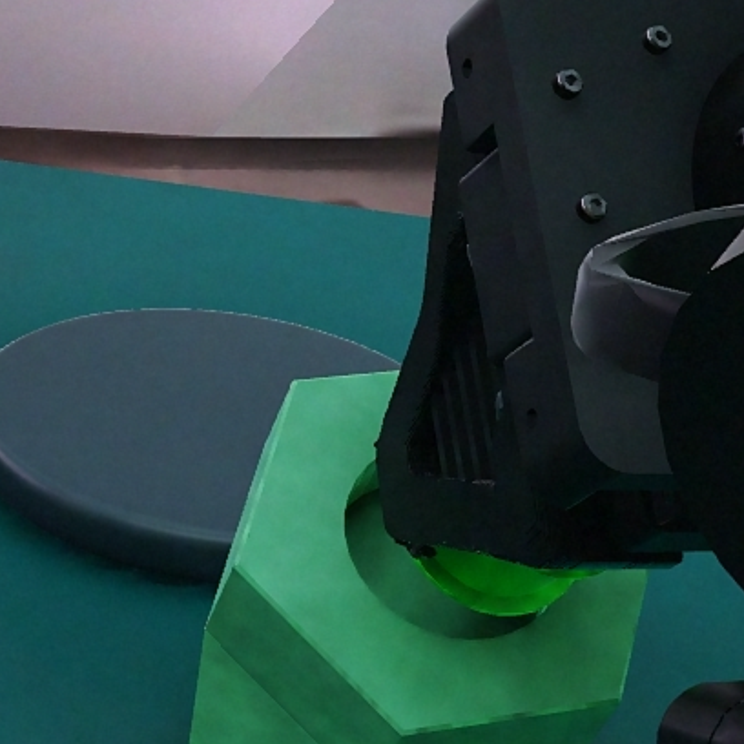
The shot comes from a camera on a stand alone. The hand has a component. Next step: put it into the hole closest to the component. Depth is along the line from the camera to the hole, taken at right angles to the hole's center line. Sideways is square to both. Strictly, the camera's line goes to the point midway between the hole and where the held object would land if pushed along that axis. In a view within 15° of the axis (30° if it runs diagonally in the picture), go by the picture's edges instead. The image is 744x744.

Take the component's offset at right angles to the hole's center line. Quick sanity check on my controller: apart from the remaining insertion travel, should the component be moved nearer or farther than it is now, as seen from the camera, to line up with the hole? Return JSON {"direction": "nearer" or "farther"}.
{"direction": "nearer"}

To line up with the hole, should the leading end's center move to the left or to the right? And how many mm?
left, 1.9 mm

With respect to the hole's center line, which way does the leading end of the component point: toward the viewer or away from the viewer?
away

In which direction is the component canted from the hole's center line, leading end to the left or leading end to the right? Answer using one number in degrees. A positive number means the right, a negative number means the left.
-15

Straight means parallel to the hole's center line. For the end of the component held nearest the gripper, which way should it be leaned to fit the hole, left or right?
left
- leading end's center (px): [484, 512]
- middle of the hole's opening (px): [455, 537]
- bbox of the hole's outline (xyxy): [344, 439, 564, 639]
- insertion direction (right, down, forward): [-0.30, 0.50, 0.81]
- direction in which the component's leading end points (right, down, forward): [-0.51, 0.33, 0.80]
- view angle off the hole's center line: 35°
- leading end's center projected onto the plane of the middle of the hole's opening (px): [470, 535]
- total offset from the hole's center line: 2.6 mm
